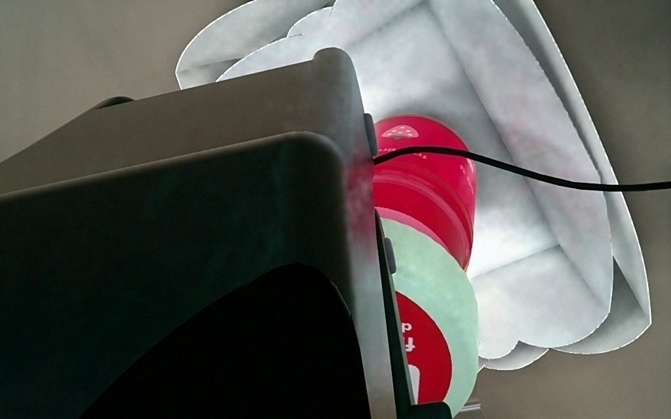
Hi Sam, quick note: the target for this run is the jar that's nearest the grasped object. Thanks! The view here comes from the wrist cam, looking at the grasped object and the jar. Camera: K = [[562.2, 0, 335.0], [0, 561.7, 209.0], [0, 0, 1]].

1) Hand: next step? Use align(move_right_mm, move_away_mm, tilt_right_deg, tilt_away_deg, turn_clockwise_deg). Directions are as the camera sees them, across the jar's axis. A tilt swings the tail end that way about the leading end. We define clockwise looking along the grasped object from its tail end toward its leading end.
align(-0.4, 2.6, -2, 0, 0)
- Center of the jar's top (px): [373, 282]
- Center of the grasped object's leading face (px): [364, 312]
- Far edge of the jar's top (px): [352, 345]
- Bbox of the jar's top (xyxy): [292, 206, 459, 350]
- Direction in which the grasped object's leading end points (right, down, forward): [0.22, -0.43, 0.87]
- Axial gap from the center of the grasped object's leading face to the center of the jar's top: 17.4 mm
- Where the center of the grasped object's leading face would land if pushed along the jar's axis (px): [377, 275]
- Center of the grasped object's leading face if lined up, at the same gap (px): [360, 319]
